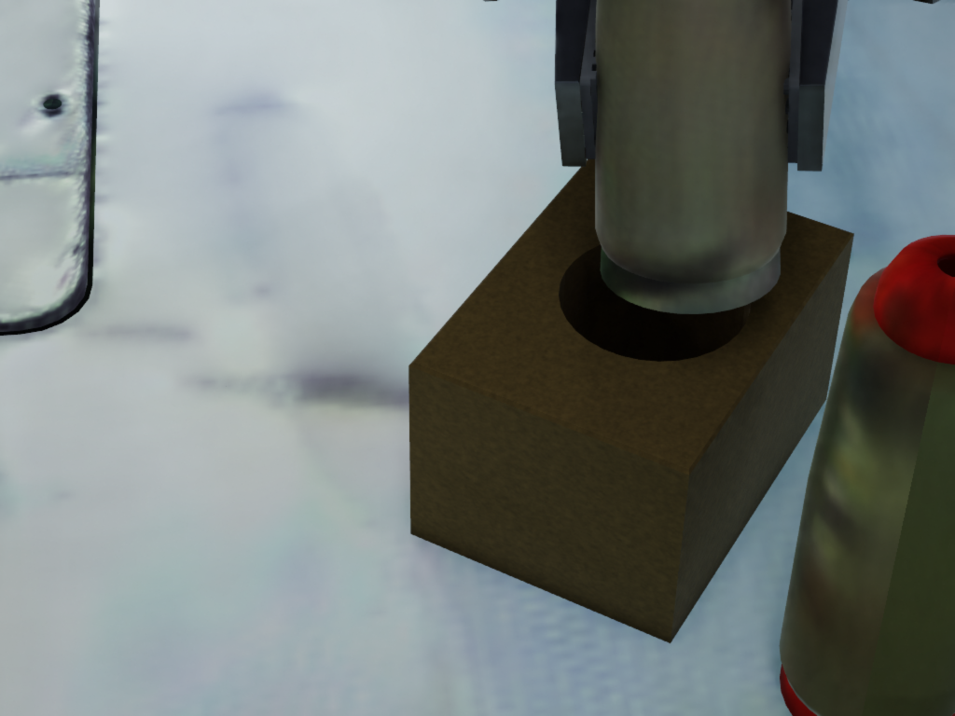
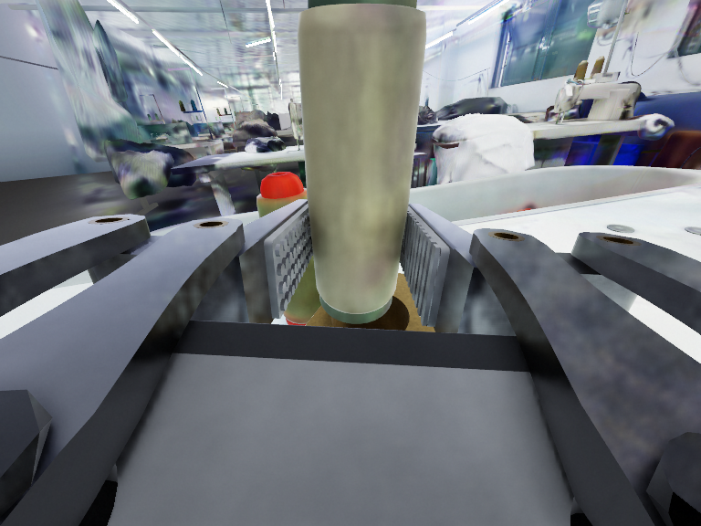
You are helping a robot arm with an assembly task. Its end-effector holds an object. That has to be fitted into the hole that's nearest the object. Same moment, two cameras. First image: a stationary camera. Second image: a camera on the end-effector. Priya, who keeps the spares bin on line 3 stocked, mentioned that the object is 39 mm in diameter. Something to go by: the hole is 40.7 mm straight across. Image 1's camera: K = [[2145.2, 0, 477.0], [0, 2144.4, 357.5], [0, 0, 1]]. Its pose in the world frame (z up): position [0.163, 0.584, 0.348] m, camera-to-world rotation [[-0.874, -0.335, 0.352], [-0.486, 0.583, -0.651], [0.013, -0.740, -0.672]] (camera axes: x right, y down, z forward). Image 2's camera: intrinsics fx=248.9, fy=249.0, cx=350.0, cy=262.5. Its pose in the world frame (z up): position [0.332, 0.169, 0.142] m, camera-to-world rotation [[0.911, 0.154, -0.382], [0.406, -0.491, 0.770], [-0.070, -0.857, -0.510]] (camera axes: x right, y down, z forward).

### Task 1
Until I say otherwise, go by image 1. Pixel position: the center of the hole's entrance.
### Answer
[654, 296]
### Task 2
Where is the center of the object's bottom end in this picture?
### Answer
[690, 267]
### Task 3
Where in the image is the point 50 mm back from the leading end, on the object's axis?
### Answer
[693, 46]
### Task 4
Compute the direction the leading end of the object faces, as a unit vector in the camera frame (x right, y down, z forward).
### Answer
[0.04, 0.84, 0.53]
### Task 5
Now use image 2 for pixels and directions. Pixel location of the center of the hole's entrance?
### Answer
[369, 314]
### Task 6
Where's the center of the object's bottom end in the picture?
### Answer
[355, 293]
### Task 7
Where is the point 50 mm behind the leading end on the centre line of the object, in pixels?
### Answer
[357, 205]
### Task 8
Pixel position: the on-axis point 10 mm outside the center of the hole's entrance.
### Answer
[369, 299]
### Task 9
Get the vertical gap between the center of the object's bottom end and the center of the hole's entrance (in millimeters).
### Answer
11.4 mm
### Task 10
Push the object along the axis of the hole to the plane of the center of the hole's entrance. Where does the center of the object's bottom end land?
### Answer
[357, 310]
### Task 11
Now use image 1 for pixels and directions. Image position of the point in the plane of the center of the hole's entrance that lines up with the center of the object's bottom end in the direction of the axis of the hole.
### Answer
[685, 309]
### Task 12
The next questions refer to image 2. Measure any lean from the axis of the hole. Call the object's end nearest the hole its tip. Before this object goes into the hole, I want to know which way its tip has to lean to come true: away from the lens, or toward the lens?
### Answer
Toward the lens
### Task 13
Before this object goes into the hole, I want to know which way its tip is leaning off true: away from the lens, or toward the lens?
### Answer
Away from the lens
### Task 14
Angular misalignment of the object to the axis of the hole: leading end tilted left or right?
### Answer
Left
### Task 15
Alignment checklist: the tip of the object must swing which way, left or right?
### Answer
right
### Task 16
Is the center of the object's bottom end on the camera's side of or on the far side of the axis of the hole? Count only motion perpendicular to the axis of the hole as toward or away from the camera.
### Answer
Far side
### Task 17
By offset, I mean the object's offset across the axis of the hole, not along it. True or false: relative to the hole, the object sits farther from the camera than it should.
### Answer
True
